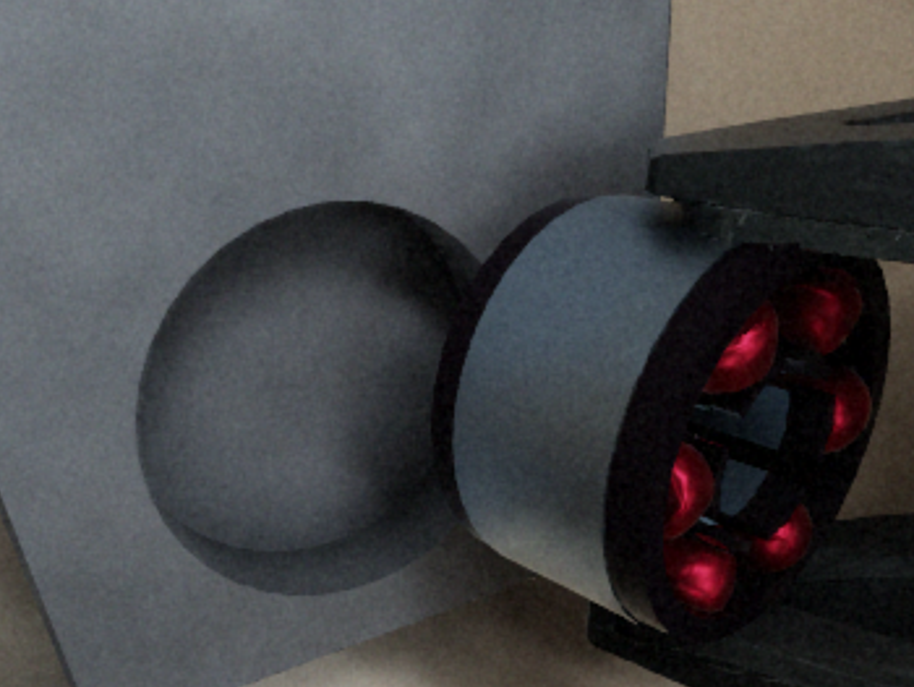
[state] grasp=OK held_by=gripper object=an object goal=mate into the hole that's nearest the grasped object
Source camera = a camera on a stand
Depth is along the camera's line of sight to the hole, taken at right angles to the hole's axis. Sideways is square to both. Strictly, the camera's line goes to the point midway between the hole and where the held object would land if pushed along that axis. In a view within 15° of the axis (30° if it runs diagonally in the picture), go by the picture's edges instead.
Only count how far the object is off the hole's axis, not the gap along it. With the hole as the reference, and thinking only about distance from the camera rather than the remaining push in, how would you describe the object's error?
Further from the camera than the target

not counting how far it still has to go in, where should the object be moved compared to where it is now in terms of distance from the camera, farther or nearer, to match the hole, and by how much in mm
nearer, 14 mm

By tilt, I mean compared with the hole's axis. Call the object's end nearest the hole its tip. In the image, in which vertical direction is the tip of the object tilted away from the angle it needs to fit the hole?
Down

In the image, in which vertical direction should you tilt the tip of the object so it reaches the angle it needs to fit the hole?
Up

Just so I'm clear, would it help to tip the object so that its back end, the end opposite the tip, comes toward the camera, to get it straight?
Yes

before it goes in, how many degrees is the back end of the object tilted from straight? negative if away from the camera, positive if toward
-10°

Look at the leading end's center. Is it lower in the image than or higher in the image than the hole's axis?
Higher

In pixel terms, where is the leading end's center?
[562, 384]

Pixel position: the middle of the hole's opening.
[342, 418]

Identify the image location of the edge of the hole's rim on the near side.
[168, 307]

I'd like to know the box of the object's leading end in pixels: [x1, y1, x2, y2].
[431, 195, 671, 547]

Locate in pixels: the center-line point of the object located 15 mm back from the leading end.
[687, 425]

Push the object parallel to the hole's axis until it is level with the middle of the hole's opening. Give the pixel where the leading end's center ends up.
[524, 361]

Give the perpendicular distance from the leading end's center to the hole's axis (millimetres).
21
